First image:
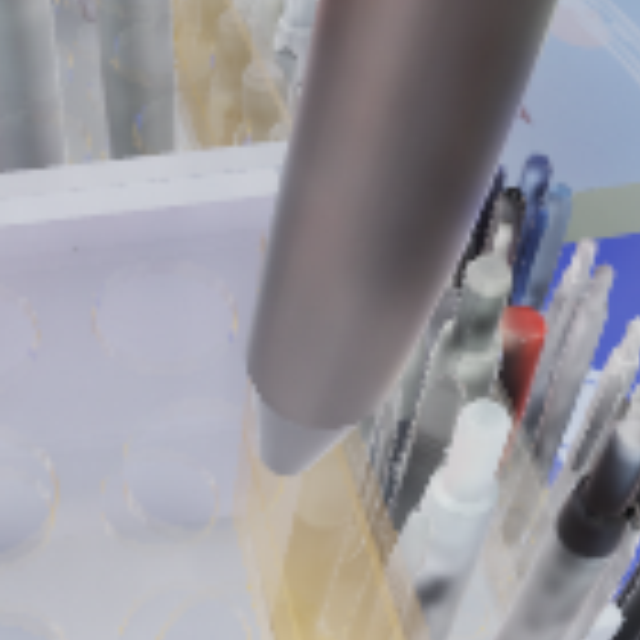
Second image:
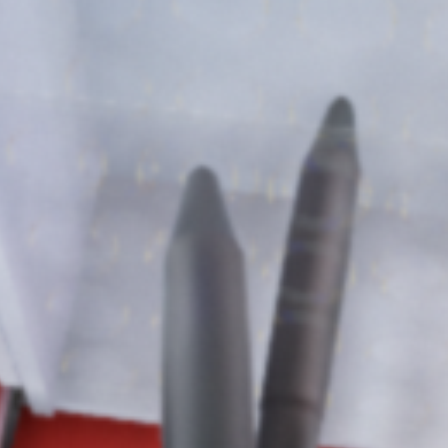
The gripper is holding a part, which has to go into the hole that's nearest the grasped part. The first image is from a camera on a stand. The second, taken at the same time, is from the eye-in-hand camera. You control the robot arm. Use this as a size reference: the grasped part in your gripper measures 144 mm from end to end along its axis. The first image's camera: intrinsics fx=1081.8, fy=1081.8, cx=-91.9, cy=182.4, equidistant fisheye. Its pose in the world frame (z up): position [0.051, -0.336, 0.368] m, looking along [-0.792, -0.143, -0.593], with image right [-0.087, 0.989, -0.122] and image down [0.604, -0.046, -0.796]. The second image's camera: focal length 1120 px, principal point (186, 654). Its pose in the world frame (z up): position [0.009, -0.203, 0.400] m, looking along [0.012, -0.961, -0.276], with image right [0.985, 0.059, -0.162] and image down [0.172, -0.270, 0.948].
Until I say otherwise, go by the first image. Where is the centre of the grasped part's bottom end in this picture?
(282, 459)

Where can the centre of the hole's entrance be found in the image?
(203, 462)

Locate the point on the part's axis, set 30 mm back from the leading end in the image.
(382, 179)

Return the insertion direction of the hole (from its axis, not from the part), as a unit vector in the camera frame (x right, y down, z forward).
[0.12, 0.80, 0.59]

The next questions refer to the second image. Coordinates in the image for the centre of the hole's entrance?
(185, 182)

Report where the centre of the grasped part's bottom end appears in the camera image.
(201, 172)

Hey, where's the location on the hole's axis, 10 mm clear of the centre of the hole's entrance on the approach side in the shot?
(173, 248)

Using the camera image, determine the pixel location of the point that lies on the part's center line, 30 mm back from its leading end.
(207, 383)

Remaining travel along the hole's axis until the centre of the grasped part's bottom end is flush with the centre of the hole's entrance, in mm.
2 mm

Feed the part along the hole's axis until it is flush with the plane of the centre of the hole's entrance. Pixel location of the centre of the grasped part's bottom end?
(204, 155)

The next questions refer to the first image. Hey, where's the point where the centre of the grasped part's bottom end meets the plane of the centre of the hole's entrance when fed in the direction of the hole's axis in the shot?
(278, 479)

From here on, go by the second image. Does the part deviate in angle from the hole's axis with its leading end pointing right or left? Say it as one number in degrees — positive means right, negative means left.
-10

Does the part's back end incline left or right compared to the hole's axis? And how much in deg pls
Right, 10 degrees

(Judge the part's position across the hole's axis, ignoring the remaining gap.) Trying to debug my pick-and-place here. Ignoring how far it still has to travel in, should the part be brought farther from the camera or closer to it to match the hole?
Farther

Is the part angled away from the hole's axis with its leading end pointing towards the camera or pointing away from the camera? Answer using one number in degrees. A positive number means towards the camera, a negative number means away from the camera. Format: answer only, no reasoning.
-3

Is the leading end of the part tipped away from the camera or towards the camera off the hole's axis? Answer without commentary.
Away
